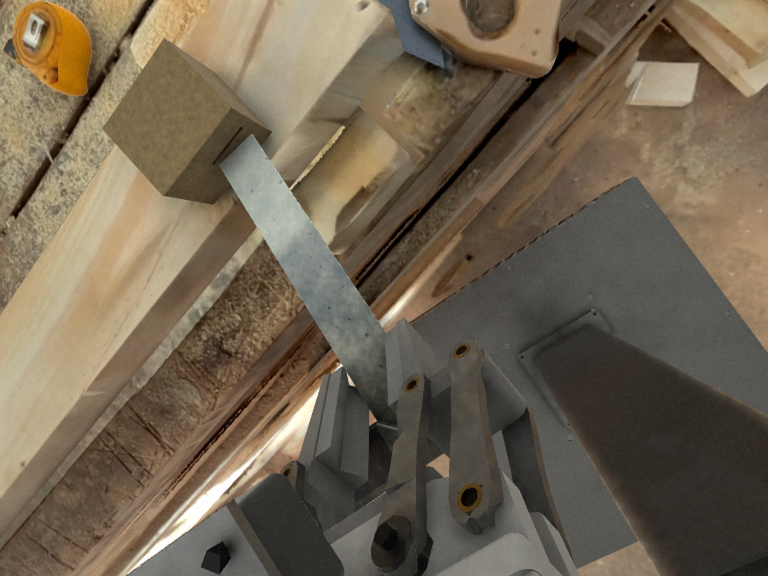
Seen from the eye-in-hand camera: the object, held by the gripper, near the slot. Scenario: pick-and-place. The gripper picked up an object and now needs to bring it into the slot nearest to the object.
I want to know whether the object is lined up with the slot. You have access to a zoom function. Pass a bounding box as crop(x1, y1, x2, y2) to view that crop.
crop(180, 80, 400, 300)
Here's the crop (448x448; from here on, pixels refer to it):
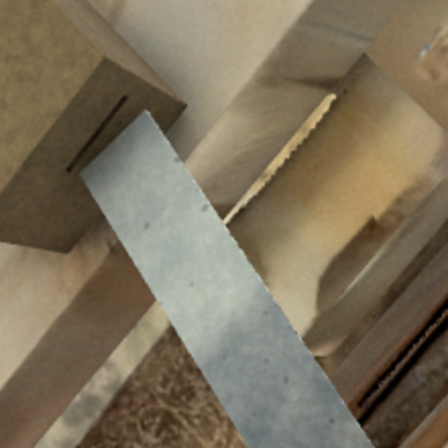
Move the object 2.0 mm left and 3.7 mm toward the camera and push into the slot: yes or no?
No. Tilt the object's back end 9° right and 11° away from the camera, pivoting on its leading end. Roll it 3° counterclockwise, as seen from its back end. Then make that move, and slide it straight in.
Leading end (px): (113, 143)
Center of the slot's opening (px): (96, 134)
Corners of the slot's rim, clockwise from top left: (123, 94), (128, 97), (69, 173), (63, 171)
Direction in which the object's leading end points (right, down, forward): [-0.55, -0.79, 0.28]
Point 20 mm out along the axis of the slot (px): (141, 183)
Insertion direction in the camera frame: [-0.69, -0.72, 0.10]
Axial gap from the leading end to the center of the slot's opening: 3.1 mm
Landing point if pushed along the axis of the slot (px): (106, 136)
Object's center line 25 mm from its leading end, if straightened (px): (170, 203)
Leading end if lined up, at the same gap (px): (103, 142)
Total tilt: 14°
